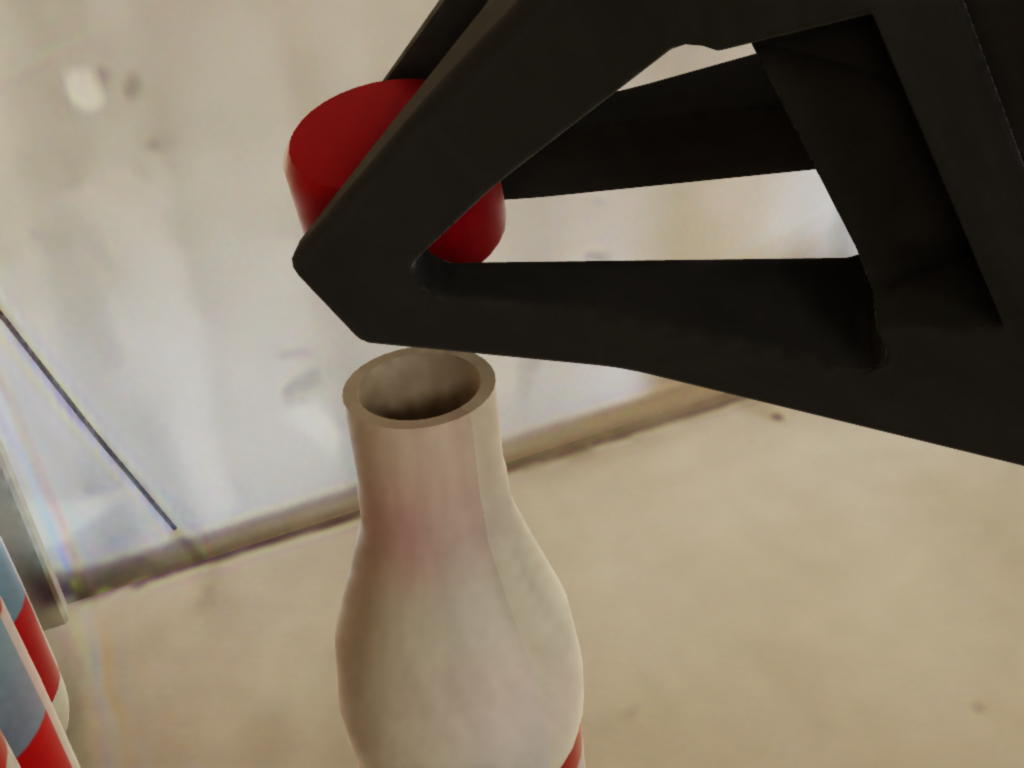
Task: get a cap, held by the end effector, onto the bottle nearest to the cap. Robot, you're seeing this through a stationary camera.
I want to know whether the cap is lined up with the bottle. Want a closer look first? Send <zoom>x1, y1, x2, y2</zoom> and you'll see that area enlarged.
<zoom>140, 10, 580, 450</zoom>
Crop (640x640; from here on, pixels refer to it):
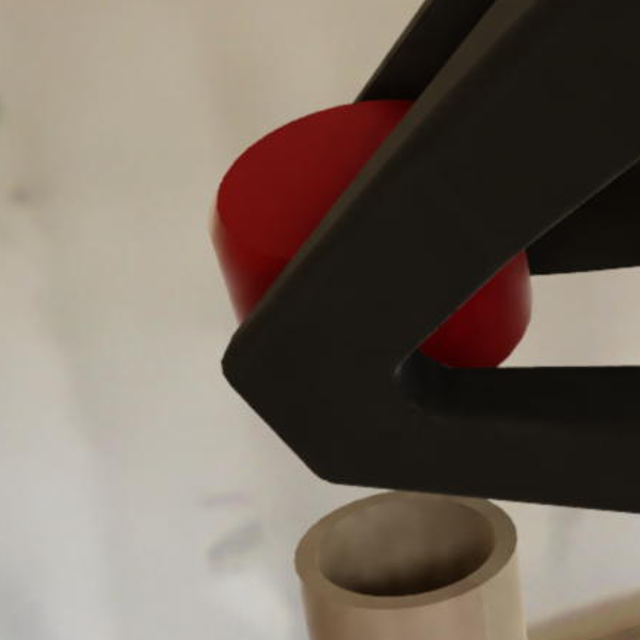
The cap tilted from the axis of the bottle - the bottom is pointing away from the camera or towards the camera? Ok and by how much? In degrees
Away, 14°
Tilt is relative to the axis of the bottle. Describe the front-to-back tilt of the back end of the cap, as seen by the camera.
Leaning toward the camera
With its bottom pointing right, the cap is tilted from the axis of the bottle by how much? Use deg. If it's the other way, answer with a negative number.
+5
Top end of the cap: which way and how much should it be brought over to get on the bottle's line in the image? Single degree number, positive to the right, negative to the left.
5°
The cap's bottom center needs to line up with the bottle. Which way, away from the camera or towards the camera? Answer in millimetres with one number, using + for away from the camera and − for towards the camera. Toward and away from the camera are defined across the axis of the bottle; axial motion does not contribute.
+1
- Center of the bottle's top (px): [405, 545]
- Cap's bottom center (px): [389, 317]
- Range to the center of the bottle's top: 14.7 cm
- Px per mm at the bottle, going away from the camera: 5.6
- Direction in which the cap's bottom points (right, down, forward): [0.13, 0.68, 0.72]
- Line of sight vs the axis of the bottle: 58°
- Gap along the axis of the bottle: 24 mm
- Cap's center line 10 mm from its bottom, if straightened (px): [374, 206]
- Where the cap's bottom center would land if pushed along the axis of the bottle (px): [420, 546]
